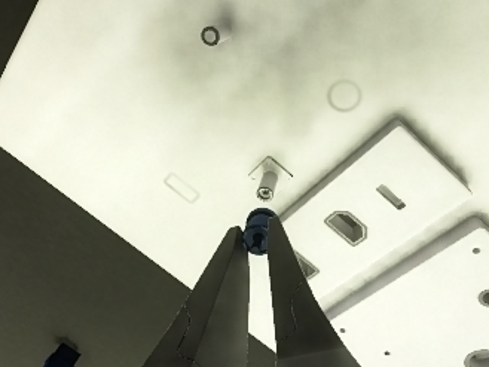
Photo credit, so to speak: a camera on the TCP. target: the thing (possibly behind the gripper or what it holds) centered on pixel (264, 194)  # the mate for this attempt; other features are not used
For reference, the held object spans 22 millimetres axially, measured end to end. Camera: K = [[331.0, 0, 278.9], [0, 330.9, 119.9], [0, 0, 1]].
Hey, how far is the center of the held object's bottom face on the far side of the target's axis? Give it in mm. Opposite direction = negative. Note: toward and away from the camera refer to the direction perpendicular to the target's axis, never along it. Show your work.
Leading end at (263, 222), target at (264, 194)
Gap along the axis ≈ 17.1 mm
Pushed straight on, it lands at (270, 199)
Its miss has a component of 2.7 px away from the camera
Scale that way ≈ 1.74 px/mm
Offset = 2.7 / 1.74 = 1.6 mm
Final answer: 1.6

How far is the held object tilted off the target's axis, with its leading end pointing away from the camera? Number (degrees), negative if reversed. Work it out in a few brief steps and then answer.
Leading end at (263, 222)
20 mm back along its center line: (255, 248)
If it were straight, that would be at (253, 256)
The difference has a component of 8.4 px towards the camera
At about 2.05 px/mm, that's 8.4 / 2.05 = 4.1 mm
Its back end leans asin(4.1 / 20) = 12° that way, so its leading end points away from the camera
Final answer: 12

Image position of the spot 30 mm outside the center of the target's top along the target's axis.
(250, 238)
